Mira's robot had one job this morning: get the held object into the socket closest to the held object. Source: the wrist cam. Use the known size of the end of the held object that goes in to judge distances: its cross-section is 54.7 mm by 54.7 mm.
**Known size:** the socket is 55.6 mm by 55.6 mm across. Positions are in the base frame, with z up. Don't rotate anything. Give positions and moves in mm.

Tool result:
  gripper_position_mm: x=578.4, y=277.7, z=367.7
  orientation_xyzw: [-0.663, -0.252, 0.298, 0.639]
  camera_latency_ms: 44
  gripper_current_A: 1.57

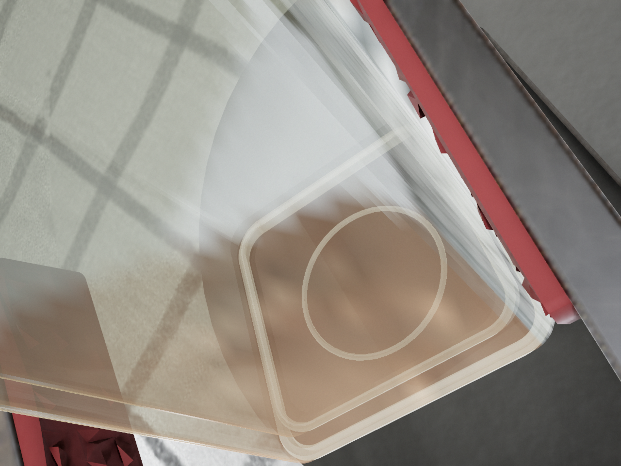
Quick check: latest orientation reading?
[-0.663, -0.252, 0.298, 0.639]

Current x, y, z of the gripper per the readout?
x=578.4, y=277.7, z=367.7
